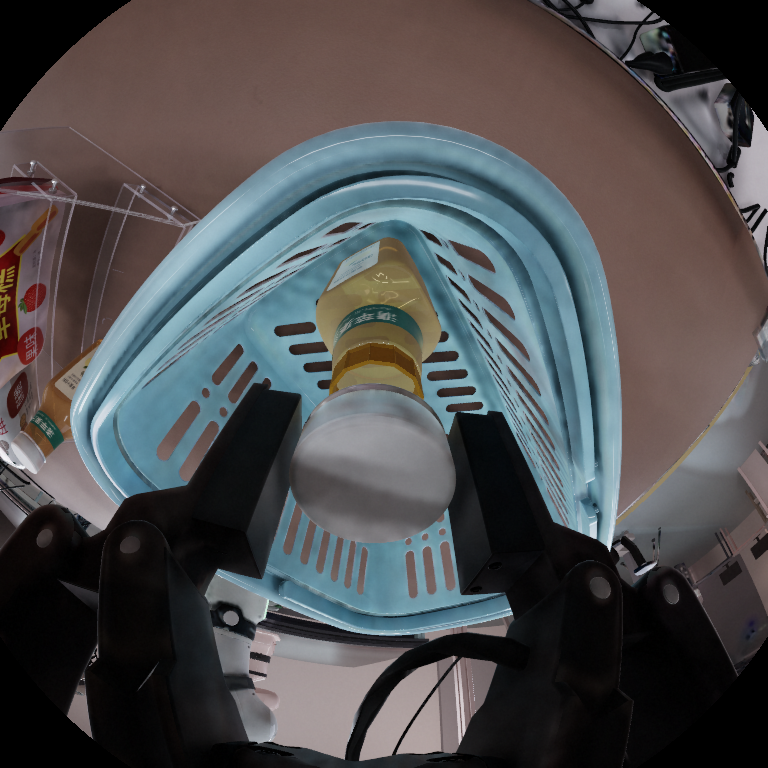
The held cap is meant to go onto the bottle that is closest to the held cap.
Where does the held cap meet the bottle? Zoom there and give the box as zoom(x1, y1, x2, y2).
zoom(260, 310, 510, 560)
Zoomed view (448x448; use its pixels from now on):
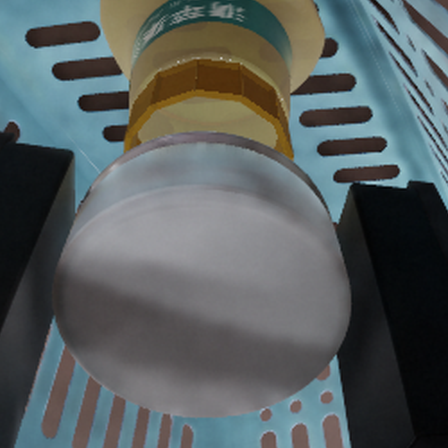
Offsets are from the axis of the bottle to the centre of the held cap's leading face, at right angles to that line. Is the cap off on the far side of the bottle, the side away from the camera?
No
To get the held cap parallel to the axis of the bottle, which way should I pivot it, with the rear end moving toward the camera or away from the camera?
away
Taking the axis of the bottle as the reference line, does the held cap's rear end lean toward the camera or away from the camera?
toward
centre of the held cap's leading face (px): (204, 251)
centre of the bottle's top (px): (207, 164)
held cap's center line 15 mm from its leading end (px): (200, 316)
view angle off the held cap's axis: 34°
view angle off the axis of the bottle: 37°
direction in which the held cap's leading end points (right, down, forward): [0.00, -0.37, 0.93]
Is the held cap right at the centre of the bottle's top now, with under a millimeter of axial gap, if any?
no
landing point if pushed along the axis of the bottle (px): (208, 146)
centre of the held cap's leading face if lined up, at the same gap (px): (202, 270)
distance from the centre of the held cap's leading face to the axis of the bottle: 4 mm
